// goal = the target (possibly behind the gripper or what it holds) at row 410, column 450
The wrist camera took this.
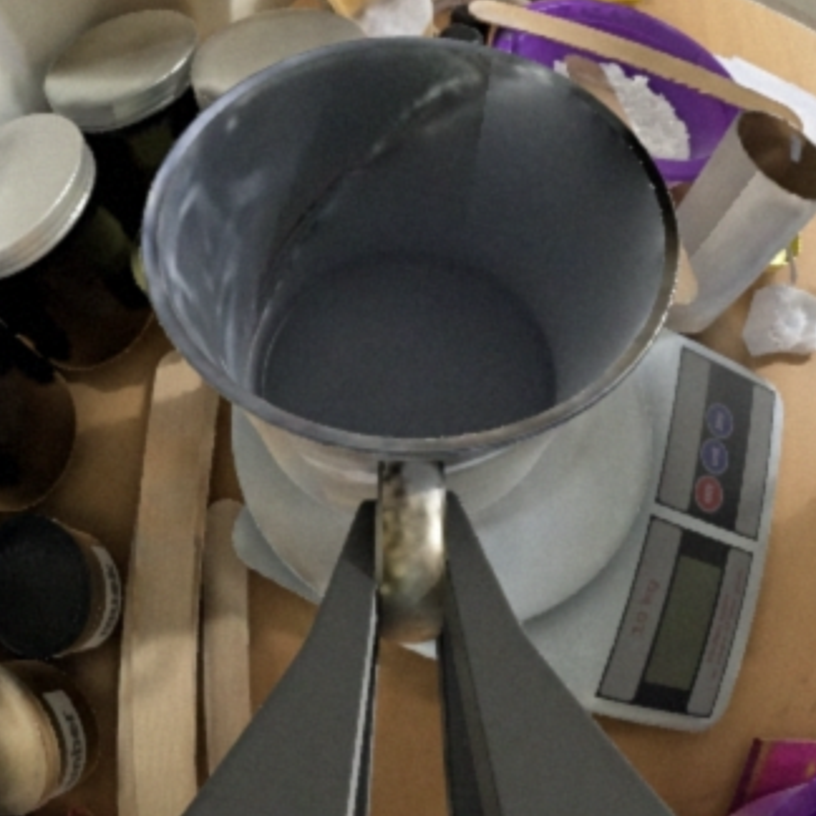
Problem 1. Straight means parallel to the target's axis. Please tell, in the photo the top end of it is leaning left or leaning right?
left
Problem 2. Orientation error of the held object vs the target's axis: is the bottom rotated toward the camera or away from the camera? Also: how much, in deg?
toward, 2 degrees
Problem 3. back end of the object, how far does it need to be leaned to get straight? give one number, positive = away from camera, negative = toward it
-2°
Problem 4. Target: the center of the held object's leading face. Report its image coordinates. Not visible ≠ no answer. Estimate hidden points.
[406, 379]
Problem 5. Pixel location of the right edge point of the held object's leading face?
[545, 409]
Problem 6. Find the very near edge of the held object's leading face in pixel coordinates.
[369, 517]
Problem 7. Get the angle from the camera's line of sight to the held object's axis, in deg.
24 degrees
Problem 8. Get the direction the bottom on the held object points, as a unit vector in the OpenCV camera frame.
[-0.01, 0.51, 0.86]
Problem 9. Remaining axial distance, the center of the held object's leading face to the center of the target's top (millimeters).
Unclear at this size: roughly 25 to 45 mm. A closer look would help.
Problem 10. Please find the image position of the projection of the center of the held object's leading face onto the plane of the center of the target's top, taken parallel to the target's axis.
[402, 408]
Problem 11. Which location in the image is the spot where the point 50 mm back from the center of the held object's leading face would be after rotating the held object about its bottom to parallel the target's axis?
[415, 298]
